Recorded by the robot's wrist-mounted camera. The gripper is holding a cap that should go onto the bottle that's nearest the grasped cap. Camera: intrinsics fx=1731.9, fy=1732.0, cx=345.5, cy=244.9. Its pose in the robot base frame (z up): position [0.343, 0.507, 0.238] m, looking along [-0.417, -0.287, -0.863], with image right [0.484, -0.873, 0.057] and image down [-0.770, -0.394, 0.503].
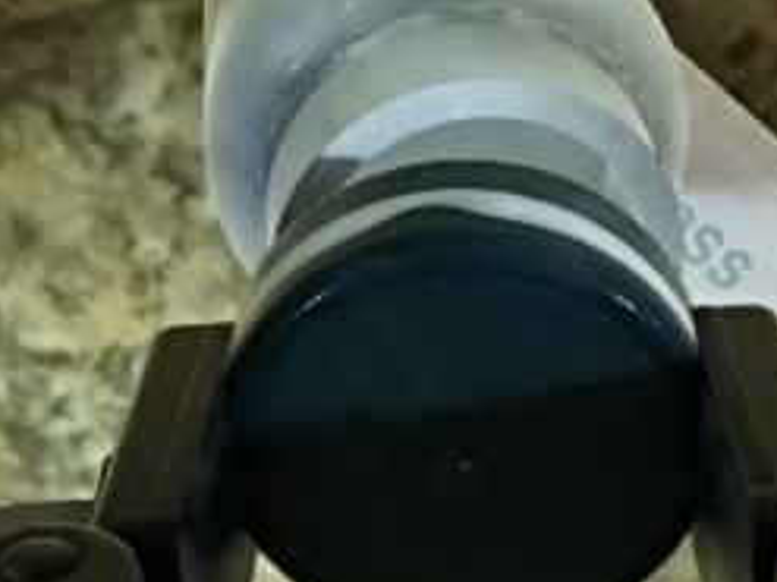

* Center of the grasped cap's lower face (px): (464,363)
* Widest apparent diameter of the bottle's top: 415 px
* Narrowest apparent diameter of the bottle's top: 351 px
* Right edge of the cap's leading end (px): (697,327)
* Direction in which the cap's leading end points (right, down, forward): [0.06, -0.50, 0.87]
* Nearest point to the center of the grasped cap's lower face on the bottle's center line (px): (494,334)
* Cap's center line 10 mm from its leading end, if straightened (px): (478,431)
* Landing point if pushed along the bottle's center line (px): (450,297)

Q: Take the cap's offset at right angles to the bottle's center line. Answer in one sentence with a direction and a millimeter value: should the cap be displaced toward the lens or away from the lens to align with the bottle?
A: It should be displaced 2.3 mm toward the lens.

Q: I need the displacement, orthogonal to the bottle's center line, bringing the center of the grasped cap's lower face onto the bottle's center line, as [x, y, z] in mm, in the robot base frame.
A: [3.7, -0.8, 0.0]

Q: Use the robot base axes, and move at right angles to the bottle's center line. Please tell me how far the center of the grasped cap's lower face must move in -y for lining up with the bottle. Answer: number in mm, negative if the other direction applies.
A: 0.8

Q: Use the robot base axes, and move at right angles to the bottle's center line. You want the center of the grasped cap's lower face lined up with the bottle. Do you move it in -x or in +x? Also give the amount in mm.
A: +x, 3.7 mm

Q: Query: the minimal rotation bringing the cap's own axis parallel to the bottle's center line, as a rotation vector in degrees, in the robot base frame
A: [6, 3, 0]

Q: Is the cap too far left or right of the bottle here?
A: left

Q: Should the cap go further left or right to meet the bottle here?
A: right

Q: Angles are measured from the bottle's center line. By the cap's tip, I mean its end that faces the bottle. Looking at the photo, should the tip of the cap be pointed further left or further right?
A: It should be pointed further left.

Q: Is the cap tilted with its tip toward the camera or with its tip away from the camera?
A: It's tilted 2° with its tip away from the camera.

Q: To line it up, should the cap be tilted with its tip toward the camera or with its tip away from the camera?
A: Tilt it 2° with its tip toward the camera.
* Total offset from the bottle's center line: 3.8 mm
